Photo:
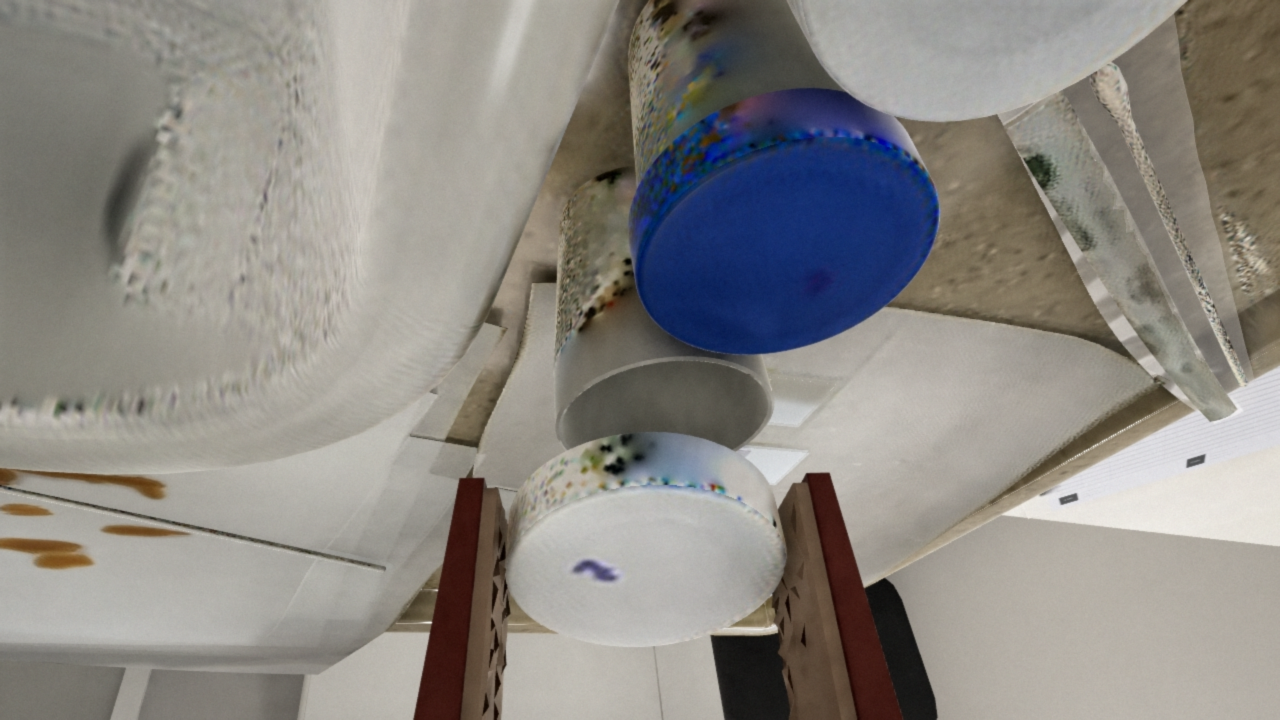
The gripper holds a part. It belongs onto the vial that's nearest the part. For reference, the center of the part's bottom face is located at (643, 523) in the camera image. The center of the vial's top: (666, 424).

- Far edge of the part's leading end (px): (654, 595)
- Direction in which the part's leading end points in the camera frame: [-0.06, -0.64, 0.77]
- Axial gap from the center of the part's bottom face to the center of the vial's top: 17.9 mm
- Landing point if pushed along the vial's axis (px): (631, 428)
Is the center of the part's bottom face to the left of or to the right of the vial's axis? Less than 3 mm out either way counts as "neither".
Left
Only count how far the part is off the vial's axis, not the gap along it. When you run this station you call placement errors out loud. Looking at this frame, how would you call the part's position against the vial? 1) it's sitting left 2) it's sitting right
1
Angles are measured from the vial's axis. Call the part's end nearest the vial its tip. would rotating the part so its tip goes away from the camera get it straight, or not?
no
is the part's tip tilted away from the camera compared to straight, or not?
yes
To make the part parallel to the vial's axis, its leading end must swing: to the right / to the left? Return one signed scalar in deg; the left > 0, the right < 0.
2
